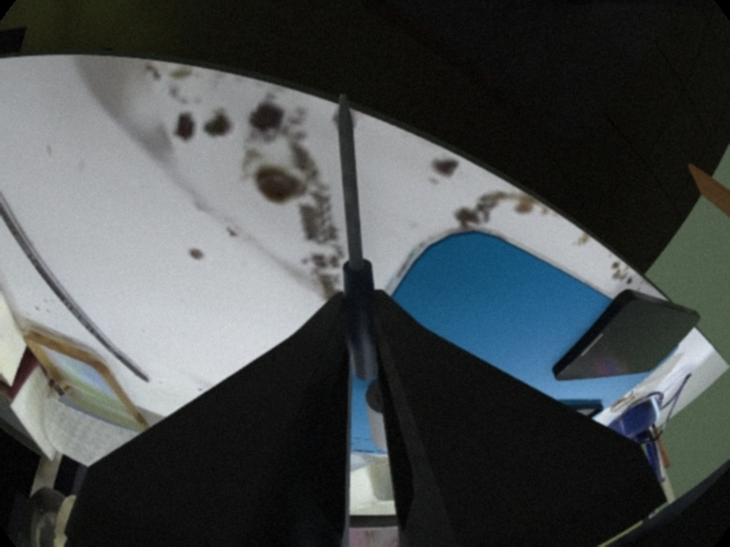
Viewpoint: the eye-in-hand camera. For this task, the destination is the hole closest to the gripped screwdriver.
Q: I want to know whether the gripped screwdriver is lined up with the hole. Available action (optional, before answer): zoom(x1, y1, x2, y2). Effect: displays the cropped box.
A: zoom(300, 280, 440, 420)
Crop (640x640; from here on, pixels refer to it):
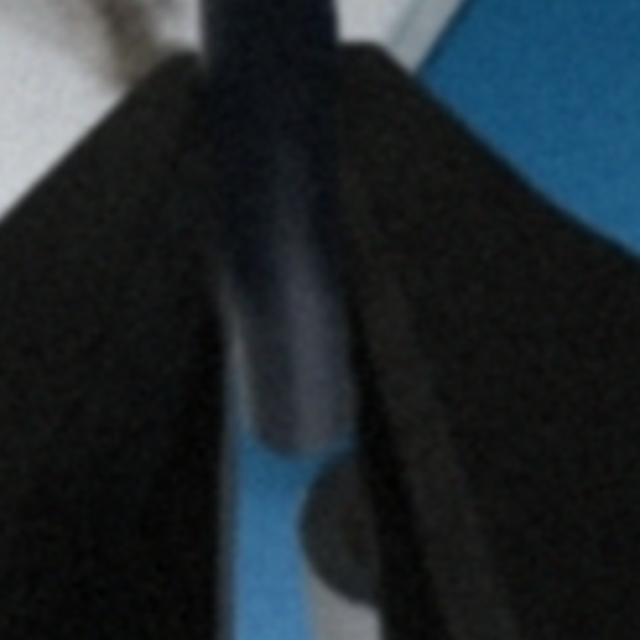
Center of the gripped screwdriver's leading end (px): [300, 419]
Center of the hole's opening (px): [400, 521]
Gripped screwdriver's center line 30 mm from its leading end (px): [278, 151]
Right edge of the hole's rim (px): [460, 515]

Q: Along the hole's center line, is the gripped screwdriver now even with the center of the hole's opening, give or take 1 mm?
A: No
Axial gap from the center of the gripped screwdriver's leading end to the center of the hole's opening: 11.0 mm
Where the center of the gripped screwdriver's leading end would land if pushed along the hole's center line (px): [309, 487]

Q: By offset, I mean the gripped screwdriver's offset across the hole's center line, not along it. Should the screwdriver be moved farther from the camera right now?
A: No

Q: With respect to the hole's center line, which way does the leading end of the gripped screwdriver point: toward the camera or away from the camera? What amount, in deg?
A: Toward, 1°

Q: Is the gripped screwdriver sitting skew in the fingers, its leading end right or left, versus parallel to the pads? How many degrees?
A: 0°
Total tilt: 2°
